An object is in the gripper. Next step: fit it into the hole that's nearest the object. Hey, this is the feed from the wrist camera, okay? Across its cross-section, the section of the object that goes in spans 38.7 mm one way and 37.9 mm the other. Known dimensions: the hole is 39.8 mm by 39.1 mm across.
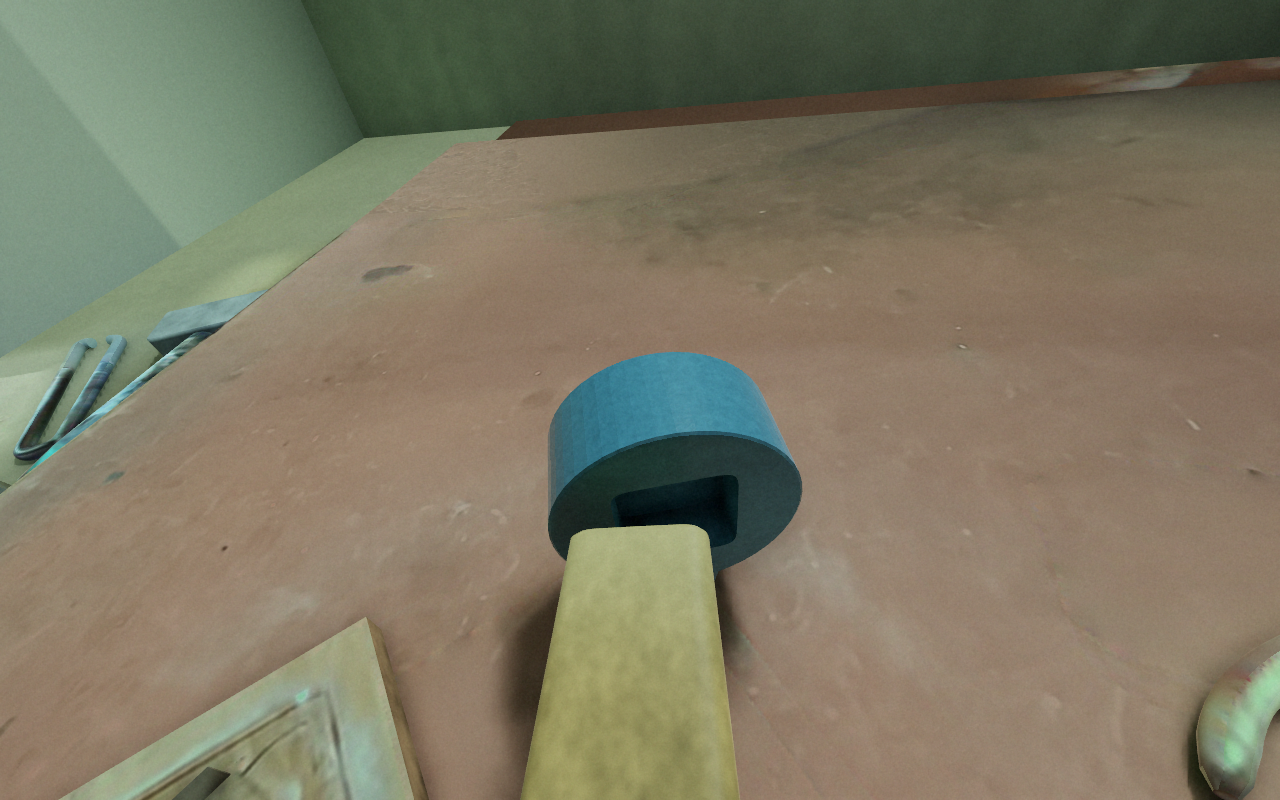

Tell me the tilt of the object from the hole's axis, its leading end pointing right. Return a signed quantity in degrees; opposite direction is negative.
9

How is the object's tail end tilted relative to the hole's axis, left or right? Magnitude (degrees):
9 deg left

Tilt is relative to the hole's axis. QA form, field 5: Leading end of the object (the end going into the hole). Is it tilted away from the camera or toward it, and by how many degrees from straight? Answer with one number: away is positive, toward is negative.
4°

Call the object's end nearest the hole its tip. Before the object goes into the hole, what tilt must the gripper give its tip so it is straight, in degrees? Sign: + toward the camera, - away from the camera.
+4°

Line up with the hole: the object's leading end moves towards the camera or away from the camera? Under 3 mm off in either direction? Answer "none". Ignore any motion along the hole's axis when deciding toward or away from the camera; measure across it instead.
Away

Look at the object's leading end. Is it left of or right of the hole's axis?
Left

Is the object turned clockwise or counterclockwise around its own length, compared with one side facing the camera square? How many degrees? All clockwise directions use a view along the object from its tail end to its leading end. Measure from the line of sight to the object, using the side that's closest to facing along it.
8 deg counterclockwise

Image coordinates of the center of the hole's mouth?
(677, 521)

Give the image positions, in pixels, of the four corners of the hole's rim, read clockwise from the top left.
(607, 496), (739, 471), (736, 542), (625, 563)

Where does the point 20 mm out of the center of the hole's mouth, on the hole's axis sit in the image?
(691, 580)

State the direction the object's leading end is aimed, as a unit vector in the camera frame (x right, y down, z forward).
[0.03, -0.65, 0.76]

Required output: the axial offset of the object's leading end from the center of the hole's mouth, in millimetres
15.6

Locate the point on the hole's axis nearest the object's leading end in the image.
(687, 566)

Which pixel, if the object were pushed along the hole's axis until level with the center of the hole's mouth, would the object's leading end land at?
(637, 515)

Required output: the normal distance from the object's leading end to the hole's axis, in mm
14.1
